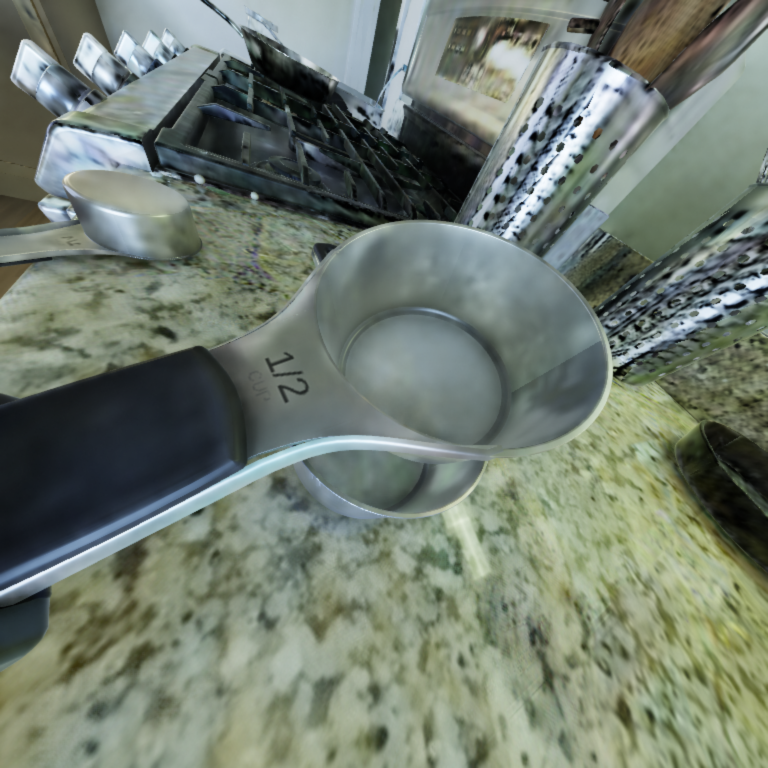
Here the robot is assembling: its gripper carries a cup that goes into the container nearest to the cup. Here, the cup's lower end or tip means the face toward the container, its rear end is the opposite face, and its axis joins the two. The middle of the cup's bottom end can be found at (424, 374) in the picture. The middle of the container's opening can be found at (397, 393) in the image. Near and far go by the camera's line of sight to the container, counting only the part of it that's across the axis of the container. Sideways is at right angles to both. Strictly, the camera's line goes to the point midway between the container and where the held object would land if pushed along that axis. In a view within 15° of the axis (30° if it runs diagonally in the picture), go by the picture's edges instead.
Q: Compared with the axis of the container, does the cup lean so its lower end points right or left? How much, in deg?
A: right, 6°

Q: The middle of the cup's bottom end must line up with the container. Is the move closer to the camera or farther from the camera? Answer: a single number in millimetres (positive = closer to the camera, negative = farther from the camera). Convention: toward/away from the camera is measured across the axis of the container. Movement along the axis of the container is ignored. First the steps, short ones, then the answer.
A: Lower end at (424, 374), container at (397, 393)
Gap along the axis ≈ 12.2 mm
Pushed straight in, it lands at (410, 391)
Its miss has a component of 9.4 px farther from the camera
Scale that way ≈ 1.81 px/mm
Offset = 9.4 / 1.81 = 5.2 mm
=> 5.2

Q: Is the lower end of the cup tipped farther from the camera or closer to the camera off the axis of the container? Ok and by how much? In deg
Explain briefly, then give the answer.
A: If it were straight, the cup would be seen about 49° from end-on
It's seen about 34° from end-on
Its rear end leans 49 - 34 = 15° closer to the camera, so its lower end points farther from the camera
=> farther, 15°
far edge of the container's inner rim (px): (435, 346)
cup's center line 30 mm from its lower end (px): (455, 317)
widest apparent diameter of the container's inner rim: 219 px
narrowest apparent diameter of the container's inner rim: 171 px
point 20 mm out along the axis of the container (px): (420, 362)
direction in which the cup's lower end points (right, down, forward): [-0.11, 0.46, 0.88]
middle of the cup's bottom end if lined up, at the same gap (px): (410, 376)
